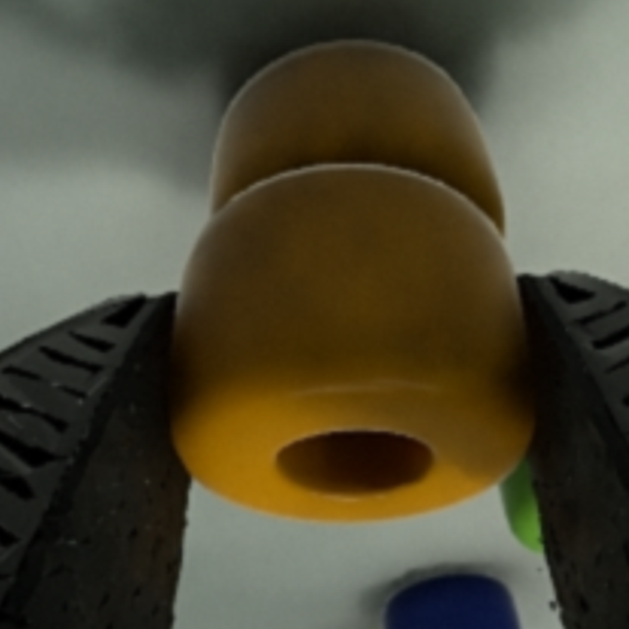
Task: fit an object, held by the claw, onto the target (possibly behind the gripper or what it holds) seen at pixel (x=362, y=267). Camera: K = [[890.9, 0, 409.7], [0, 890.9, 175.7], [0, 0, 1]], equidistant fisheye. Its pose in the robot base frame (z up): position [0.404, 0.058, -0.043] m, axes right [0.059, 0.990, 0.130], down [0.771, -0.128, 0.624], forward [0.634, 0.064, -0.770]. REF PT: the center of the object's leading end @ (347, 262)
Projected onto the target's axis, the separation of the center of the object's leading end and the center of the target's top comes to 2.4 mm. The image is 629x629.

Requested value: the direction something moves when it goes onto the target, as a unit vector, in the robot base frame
[0.00, 0.00, -1.00]
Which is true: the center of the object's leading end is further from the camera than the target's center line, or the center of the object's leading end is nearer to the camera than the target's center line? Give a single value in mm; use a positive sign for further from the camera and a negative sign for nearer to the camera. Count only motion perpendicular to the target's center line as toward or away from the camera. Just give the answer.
-3.3
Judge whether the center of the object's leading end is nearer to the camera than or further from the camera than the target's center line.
Nearer
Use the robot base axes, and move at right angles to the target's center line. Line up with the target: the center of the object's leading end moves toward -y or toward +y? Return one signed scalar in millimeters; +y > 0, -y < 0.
1.2
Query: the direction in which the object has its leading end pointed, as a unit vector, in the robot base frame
[-0.13, 0.07, -0.99]
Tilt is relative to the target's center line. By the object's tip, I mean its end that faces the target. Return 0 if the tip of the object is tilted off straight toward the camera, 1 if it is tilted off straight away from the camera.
0
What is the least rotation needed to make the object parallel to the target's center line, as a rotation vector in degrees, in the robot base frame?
[-4, -8, 0]
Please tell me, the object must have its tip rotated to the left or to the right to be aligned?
To the left.
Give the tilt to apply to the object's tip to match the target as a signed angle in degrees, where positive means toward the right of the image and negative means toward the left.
-4°
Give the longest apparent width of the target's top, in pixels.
287 px
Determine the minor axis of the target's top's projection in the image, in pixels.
204 px
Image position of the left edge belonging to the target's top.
(219, 284)
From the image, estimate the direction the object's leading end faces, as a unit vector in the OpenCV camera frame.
[-0.07, -0.73, 0.68]
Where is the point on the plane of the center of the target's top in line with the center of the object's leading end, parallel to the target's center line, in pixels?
(345, 243)
